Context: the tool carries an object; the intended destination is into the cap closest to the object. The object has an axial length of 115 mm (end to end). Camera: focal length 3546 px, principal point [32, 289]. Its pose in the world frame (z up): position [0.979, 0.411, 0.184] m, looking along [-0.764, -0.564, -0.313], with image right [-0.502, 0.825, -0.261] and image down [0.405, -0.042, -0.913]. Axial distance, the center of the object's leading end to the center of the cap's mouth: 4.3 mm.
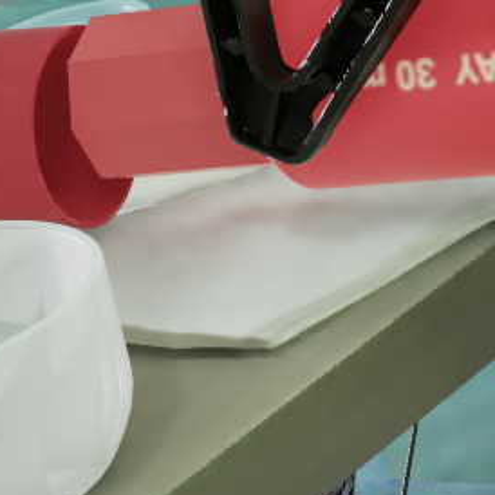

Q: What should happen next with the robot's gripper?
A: Tilt the object's rear end 3° down in the image, pivoting on its leading end. Move the object 4.7 mm down in the image and 1.8 mm closer to the camera. Then guide it straight in.
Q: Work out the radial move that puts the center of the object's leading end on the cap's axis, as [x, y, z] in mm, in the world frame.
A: [3.3, -0.2, -3.7]
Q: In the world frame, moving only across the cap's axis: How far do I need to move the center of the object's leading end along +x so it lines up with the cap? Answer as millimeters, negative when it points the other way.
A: 3.3
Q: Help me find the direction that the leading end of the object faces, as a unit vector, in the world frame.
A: [0.00, -1.00, -0.01]
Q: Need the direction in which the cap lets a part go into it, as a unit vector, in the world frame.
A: [0.00, -1.00, 0.04]
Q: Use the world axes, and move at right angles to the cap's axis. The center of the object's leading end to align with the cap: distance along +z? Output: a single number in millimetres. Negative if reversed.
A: -3.7
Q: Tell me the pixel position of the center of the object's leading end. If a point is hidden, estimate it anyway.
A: [114, 97]
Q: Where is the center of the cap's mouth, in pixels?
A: [87, 126]
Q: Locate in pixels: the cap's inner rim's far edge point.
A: [137, 124]
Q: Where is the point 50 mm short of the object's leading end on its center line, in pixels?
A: [379, 71]
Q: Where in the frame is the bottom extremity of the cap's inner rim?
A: [90, 223]
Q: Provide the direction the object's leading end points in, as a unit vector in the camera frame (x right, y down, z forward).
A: [-0.82, 0.05, 0.57]
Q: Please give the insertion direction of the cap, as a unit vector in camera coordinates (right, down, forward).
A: [-0.83, 0.00, 0.55]
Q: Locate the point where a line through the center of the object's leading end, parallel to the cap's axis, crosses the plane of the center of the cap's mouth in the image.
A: [92, 98]
